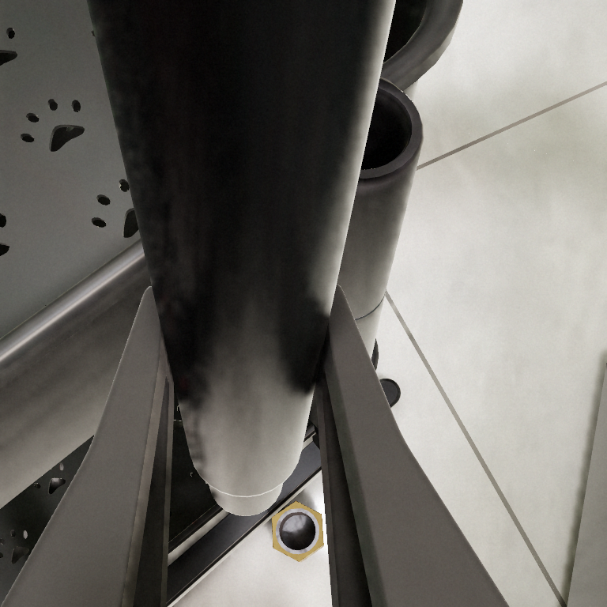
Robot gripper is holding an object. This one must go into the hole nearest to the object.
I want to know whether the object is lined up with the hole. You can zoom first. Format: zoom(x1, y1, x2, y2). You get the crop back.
zoom(110, 330, 370, 590)
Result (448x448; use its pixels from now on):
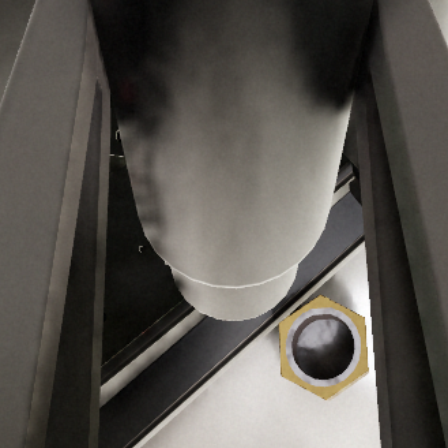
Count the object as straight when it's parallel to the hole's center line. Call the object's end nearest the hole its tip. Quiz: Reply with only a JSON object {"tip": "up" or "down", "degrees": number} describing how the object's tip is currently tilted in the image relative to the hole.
{"tip": "down", "degrees": 10}
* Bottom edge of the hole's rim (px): (323, 380)
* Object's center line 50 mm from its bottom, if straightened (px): (192, 212)
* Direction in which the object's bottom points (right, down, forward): [-0.07, 0.50, 0.86]
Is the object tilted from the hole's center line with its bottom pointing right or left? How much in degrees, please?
Left, 6°
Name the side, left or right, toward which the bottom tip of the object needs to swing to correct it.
right
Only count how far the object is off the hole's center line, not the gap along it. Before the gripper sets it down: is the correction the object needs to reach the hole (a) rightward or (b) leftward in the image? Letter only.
a
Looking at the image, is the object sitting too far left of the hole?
Yes
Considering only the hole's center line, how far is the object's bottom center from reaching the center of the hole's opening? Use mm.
Unclear when looking along the axis: roughly 264 to 317 mm. A look from the side would settle it.
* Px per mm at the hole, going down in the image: 2.6
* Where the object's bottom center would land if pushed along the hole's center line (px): (318, 346)
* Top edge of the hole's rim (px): (323, 313)
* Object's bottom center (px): (234, 257)
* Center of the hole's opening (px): (323, 346)
